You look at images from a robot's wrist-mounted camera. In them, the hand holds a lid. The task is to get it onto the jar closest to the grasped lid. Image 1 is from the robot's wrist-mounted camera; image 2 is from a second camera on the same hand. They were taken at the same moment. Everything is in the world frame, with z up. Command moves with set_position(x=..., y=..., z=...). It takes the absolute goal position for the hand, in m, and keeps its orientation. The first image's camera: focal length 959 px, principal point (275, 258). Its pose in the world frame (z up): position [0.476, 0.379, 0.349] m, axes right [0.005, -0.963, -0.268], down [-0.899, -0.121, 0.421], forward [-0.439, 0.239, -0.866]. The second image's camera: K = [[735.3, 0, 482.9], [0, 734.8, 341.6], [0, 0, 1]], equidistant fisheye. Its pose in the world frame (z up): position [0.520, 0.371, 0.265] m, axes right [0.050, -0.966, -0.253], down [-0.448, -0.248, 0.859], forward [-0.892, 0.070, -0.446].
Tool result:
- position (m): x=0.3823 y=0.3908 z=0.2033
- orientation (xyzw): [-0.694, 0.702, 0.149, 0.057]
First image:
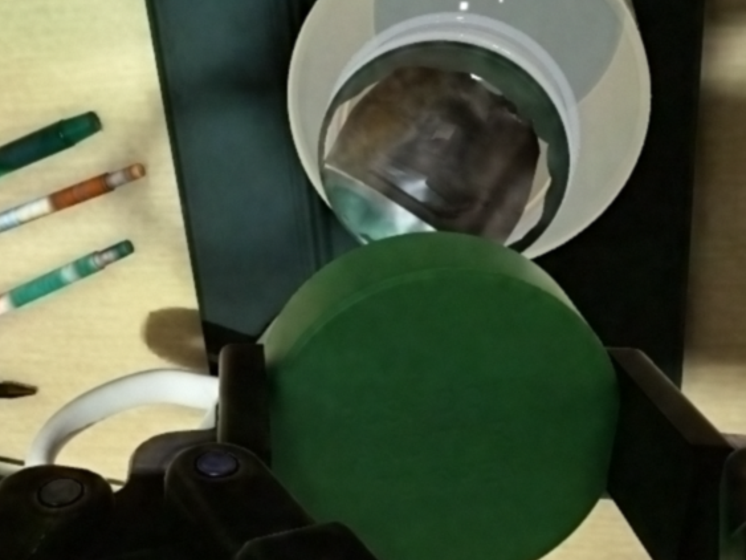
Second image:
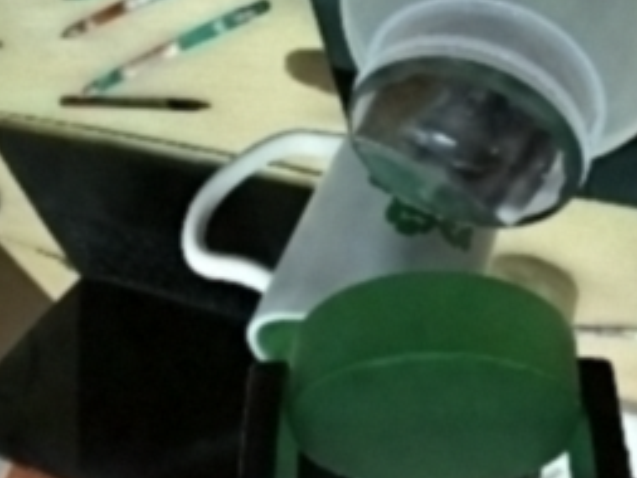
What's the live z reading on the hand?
0.2033
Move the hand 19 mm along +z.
set_position(x=0.3823, y=0.3908, z=0.2223)
